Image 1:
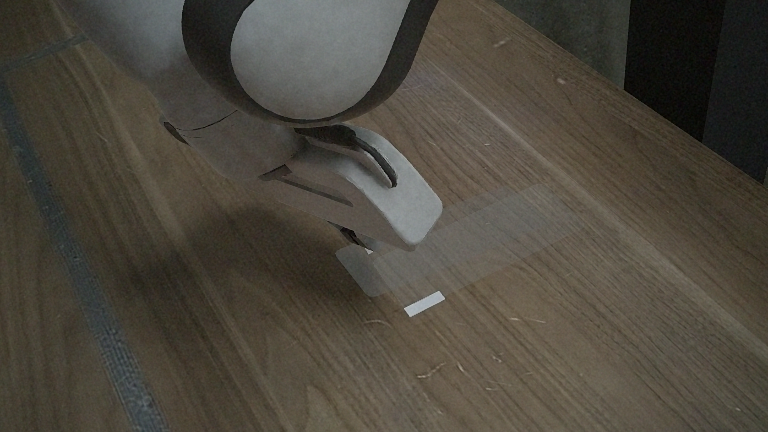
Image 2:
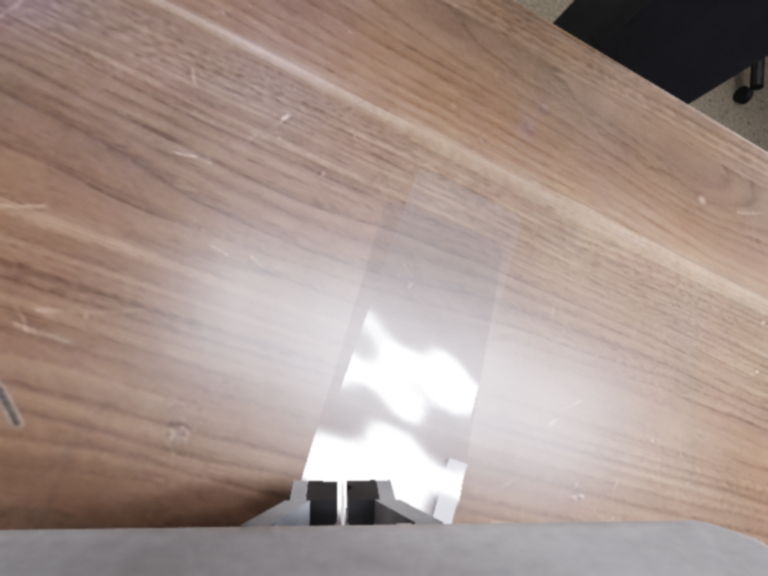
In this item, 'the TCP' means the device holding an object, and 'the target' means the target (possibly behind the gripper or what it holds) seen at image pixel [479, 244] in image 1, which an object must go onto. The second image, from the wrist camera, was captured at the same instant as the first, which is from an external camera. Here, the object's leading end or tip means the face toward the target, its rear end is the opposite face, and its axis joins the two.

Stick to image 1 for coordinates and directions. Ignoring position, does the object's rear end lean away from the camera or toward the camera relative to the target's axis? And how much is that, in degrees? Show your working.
If it were straight, the object would be seen about 44° from end-on
It's seen about 51° from end-on
Its rear end leans 51 - 44 = 7° away from the camera, so its leading end points toward the camera
Answer: away, 7 degrees

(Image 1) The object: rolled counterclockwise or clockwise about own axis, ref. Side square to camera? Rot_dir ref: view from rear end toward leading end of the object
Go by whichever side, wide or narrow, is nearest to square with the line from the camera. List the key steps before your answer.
Across its leading end, its midline runs from (350, 275) to (528, 203)
Square to the camera, that would run from (340, 242) to (548, 233)
So it's rolled about 29° counterclockwise
Answer: counterclockwise

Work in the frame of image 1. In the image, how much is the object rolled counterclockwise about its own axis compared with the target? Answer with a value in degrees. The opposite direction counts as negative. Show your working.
Across its leading end, its midline runs from (350, 275) to (528, 203)
Matched to the target, that would run from (349, 273) to (530, 205)
So it's rolled about 2° counterclockwise
Answer: 2

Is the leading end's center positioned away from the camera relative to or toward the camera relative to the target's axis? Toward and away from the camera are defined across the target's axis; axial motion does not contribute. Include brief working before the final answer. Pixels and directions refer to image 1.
Image 1: leading end at (443, 237), target at (479, 244)
Image 2: leading end at (409, 376), target at (432, 334)
Let g be the gap along the axis, d the offset away from image 1's camera, and s the offset to the right in image 1
s ≈ -26.1 mm
In image 1 it looks 7.0 mm out along the axis: 0.68 g + 0.73 d + 0.02 s = 7.0
In image 2 it looks 13.2 mm across the axis (down is positive): -0.9 d - 0.44 s = 13.2
Solving: g = 13.1 mm, d = -1.9 mm
Answer: toward

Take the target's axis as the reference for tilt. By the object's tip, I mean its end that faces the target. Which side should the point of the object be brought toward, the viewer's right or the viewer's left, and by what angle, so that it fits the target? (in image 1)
The viewer's right, 3°

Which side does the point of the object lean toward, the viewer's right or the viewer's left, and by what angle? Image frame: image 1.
The viewer's left, 3°

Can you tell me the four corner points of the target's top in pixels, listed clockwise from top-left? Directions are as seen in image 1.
(369, 260), (541, 180), (591, 228), (409, 317)

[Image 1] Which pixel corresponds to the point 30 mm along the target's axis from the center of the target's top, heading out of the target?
(477, 216)

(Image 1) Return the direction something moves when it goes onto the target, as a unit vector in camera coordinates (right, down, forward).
[0.14, 0.71, 0.69]

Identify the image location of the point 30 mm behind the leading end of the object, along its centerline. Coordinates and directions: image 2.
(439, 359)

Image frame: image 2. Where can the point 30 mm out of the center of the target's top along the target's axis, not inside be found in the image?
(466, 323)

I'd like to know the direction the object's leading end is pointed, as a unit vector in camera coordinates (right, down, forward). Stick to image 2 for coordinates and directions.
[-0.30, 0.35, 0.89]

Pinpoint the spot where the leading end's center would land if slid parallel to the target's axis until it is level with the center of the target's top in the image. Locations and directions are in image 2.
(397, 378)

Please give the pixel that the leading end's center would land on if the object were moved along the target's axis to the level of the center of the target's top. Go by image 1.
(444, 250)

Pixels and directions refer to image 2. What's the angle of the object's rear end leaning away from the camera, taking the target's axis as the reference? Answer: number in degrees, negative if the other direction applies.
-1
